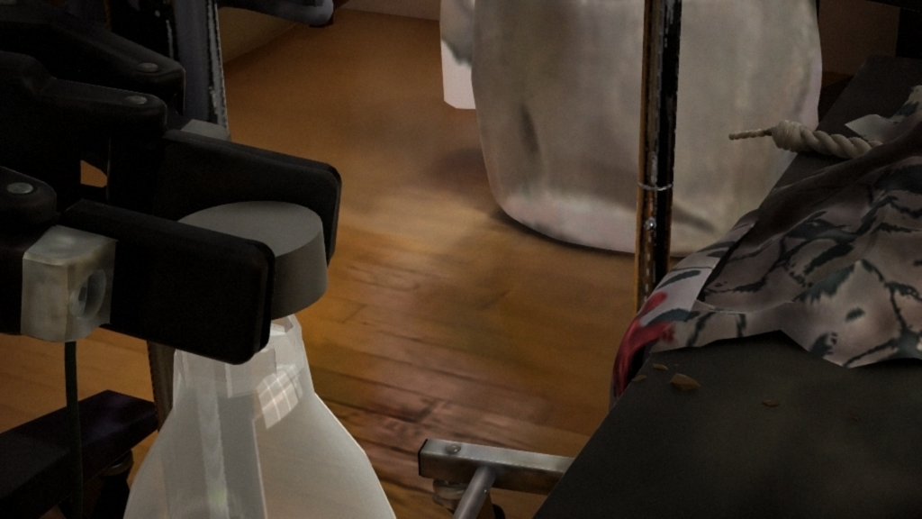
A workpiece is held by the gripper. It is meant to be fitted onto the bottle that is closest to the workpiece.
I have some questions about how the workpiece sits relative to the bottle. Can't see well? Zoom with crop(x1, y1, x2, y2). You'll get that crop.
crop(40, 130, 360, 450)
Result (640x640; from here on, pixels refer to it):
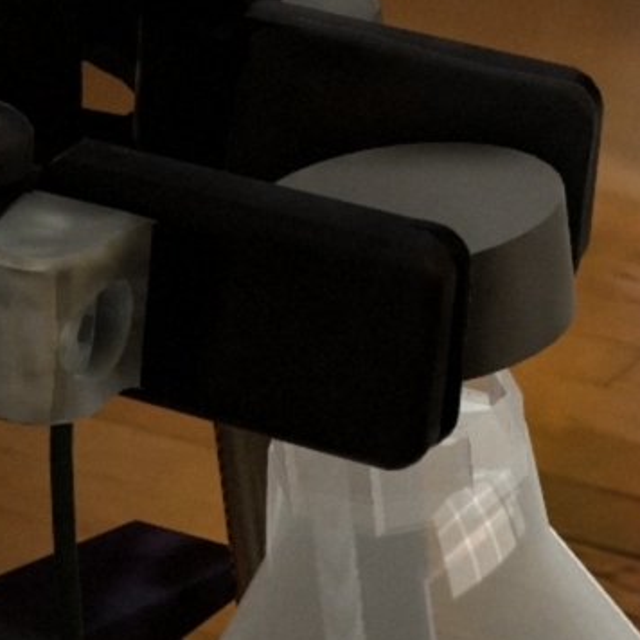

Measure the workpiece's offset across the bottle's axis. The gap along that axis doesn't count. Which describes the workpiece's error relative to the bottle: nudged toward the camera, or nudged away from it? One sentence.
It's nudged toward the camera.

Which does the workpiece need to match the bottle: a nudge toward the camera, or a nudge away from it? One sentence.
It needs a nudge away from the camera.

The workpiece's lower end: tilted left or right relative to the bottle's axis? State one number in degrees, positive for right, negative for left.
2

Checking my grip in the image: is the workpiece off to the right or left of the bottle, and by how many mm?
Right, 3.0 mm

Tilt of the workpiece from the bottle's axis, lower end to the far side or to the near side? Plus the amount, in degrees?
near side, 1°

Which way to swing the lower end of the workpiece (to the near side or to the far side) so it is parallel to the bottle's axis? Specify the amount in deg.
far side, 1°
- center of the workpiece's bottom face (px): [419, 320]
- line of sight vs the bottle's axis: 63°
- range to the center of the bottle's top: 29.3 cm
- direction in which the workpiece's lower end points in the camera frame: [0.06, 0.91, 0.41]

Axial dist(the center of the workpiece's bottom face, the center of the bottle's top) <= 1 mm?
no
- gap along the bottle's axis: 0.0088 m
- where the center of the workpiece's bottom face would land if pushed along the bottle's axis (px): [427, 403]
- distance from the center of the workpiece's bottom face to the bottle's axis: 0.0041 m
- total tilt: 2°
